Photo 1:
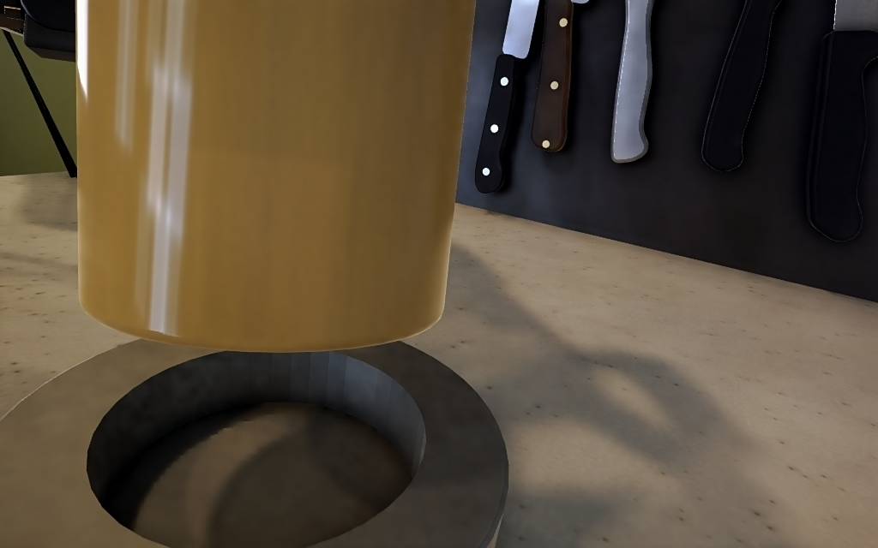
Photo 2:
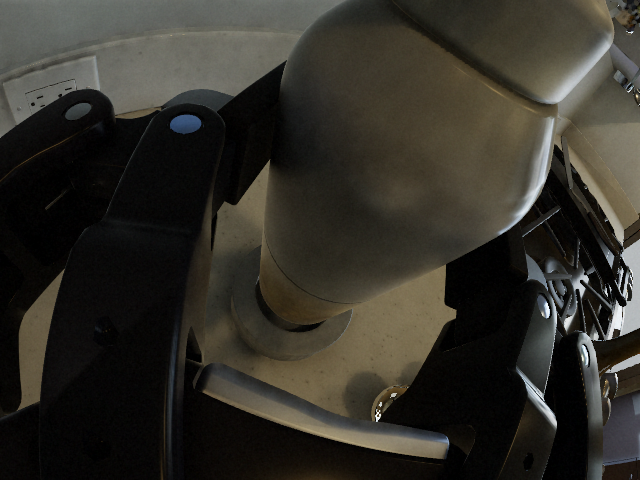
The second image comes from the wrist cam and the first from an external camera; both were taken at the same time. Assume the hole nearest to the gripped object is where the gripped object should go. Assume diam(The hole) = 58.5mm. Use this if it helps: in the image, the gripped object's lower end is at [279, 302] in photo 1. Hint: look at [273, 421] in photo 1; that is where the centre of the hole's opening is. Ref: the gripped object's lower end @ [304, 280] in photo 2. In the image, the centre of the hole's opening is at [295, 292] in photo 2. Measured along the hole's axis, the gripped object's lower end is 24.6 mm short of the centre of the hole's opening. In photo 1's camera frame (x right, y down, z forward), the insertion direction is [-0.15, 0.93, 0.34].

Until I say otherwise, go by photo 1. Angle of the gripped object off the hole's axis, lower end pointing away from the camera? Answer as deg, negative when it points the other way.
-11
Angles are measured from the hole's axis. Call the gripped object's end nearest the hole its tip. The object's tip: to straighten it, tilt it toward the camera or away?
Away, by 11°.
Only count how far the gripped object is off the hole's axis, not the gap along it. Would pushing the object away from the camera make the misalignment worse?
Yes
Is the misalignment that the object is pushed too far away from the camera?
Yes
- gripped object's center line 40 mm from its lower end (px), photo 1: [292, 63]
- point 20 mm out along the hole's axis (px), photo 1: [277, 328]
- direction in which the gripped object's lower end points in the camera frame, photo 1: [-0.10, 0.98, 0.16]
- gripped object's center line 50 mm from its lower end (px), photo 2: [321, 256]
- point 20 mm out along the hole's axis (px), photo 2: [303, 282]
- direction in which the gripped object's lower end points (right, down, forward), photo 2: [-0.21, 0.36, 0.91]
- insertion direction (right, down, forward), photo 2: [-0.31, 0.50, 0.81]
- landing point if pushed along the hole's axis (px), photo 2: [295, 293]
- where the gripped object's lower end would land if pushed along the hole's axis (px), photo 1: [274, 419]
